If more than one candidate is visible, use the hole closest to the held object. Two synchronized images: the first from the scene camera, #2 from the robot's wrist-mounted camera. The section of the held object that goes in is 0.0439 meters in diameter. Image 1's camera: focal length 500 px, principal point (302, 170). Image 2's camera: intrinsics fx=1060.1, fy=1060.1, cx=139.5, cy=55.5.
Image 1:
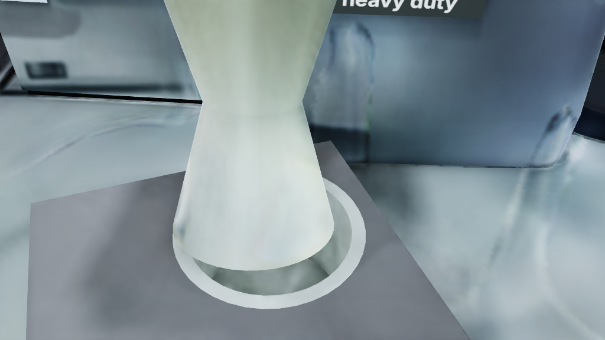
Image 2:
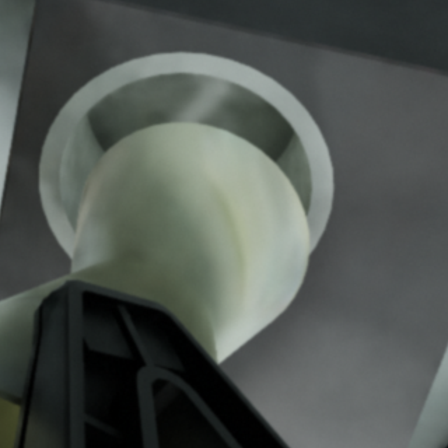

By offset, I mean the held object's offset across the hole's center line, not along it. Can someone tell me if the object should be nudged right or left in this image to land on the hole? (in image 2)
It should be nudged left.
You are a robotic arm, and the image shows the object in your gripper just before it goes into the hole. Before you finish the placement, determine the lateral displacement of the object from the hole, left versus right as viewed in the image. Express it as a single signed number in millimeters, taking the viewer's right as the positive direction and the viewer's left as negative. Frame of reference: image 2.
+1.8 mm
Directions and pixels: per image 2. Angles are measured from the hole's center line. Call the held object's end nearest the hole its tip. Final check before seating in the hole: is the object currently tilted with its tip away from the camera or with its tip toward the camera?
It is tilted with its tip 7° away from the camera.
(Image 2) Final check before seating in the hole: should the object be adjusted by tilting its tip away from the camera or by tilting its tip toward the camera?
It should be adjusted by tilting its tip 7° toward the camera.
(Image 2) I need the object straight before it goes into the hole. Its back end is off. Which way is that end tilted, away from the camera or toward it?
Toward the camera.
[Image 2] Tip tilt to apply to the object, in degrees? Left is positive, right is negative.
+12°
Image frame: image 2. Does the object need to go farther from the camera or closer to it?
Closer to the camera, by 5.7 mm.
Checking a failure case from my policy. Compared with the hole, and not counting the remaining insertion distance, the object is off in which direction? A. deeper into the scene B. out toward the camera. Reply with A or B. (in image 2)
A
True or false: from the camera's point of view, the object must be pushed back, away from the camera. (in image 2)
False
